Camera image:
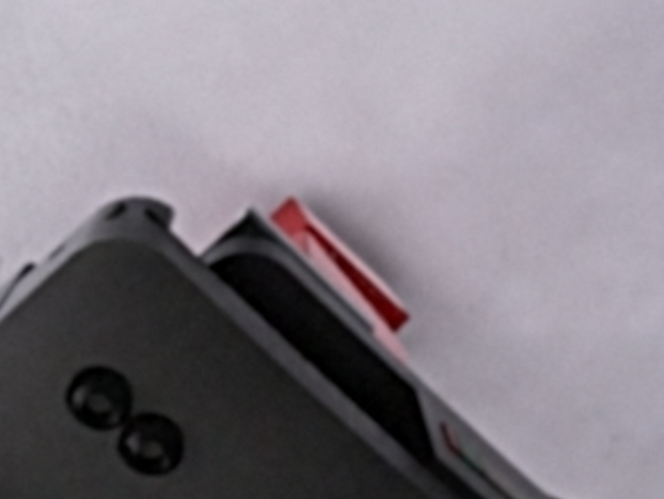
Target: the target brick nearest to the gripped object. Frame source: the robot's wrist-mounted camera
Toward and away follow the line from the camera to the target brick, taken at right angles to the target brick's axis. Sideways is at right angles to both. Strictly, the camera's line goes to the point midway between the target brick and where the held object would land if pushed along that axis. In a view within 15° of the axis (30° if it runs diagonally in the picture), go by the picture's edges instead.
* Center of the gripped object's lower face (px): x=289, y=335
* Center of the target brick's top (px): x=308, y=329
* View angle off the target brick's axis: 27°
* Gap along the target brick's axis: 8.4 mm
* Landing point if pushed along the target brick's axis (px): x=281, y=318

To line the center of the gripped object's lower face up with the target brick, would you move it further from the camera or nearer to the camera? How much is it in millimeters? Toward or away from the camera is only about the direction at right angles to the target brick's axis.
Further, 4.8 mm

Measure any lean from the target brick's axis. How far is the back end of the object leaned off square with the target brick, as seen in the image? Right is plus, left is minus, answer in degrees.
-9°

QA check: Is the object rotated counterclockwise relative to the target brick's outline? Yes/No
No

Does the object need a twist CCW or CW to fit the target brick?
It needs a 6° twist CCW.

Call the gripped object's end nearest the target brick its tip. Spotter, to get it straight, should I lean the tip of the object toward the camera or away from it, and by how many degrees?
Toward the camera, 5°

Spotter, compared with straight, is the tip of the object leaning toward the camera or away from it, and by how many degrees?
Away from the camera, 5°
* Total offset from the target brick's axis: 6.2 mm
